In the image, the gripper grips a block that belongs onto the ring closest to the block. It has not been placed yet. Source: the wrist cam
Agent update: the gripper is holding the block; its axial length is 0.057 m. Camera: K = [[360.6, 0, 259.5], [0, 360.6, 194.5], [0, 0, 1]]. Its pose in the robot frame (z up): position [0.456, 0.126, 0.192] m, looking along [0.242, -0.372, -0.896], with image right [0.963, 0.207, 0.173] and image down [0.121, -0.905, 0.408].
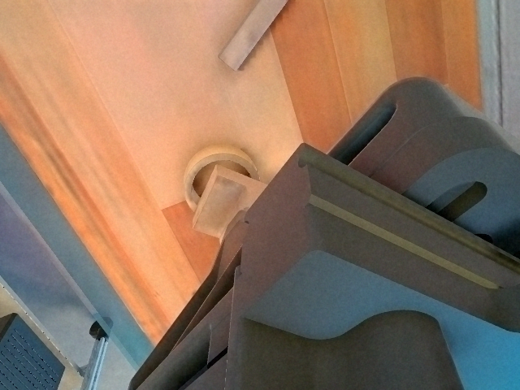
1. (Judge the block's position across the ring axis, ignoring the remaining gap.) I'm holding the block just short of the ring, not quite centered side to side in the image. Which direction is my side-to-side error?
Rightward.
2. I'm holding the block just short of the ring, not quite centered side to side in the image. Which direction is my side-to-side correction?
Leftward.
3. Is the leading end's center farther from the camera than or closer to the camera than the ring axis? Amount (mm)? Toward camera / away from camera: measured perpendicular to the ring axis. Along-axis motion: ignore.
farther, 1.1 mm
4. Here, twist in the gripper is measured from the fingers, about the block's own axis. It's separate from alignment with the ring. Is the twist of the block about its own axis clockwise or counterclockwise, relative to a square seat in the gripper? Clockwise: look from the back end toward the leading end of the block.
counterclockwise
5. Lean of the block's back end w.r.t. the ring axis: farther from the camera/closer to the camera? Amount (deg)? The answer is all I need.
closer, 1°
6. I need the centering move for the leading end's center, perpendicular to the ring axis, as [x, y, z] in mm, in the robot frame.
[-3.0, 0.1, 0.0]
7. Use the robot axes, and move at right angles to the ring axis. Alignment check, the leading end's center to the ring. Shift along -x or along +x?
-x
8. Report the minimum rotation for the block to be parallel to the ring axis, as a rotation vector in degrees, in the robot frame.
[0, 1, 0]
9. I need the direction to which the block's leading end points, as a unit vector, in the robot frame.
[0.02, 0.00, -1.00]
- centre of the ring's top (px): (223, 189)
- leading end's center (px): (230, 200)
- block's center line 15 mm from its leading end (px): (233, 213)
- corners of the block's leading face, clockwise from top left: (216, 163), (269, 185), (244, 233), (192, 215)
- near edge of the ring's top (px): (214, 153)
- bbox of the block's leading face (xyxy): [192, 163, 269, 233]
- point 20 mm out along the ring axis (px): (226, 206)
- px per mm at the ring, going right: 1.9
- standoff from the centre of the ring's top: 12.2 mm
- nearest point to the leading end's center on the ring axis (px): (225, 199)
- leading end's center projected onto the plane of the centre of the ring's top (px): (228, 190)
